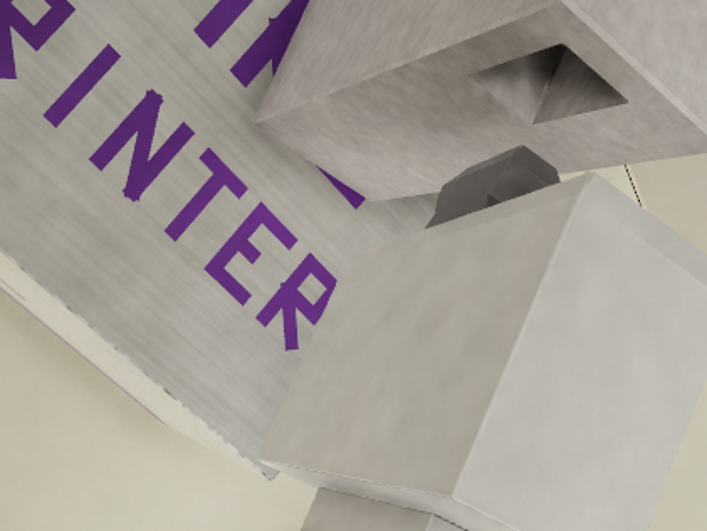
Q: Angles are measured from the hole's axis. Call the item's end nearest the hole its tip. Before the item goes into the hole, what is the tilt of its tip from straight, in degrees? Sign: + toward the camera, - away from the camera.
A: -5°
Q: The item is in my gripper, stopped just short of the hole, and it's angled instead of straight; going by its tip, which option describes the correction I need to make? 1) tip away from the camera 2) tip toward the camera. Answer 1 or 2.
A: 2
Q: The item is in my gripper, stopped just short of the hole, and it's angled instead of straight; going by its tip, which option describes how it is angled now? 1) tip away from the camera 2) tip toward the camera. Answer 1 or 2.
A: 1
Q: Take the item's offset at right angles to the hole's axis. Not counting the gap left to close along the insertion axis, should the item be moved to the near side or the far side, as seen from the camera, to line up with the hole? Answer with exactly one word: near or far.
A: near
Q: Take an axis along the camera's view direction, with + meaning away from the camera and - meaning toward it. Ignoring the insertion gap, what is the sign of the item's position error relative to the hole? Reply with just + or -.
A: +
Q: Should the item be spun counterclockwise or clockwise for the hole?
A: Clockwise
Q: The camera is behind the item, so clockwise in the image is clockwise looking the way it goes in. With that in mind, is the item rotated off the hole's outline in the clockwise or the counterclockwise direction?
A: It's rotated off in the counterclockwise direction.
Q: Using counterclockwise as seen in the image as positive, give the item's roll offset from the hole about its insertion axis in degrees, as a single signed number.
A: 6
